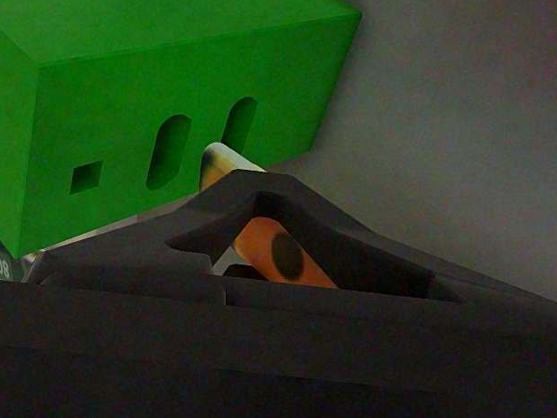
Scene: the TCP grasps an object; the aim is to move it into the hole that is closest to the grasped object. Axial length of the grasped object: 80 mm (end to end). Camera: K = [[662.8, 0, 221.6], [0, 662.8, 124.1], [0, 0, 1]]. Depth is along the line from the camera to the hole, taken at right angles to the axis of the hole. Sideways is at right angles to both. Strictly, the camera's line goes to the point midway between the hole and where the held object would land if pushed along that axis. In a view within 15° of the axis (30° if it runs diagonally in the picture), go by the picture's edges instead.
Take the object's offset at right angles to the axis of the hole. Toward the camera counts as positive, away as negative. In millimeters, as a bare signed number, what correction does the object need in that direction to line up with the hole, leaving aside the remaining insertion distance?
0.9

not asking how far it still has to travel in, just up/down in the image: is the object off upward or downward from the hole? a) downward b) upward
b

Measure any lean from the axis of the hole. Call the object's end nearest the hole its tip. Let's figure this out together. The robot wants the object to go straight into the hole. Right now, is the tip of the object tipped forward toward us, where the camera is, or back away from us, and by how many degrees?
Back away from us, 16.1 degrees.

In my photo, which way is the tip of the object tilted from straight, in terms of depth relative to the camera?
Away from the camera

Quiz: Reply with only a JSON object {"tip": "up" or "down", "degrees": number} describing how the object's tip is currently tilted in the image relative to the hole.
{"tip": "down", "degrees": 2.5}

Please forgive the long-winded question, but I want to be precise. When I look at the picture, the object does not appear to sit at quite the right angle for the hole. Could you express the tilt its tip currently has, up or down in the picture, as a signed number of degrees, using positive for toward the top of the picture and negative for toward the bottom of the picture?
-2.5°
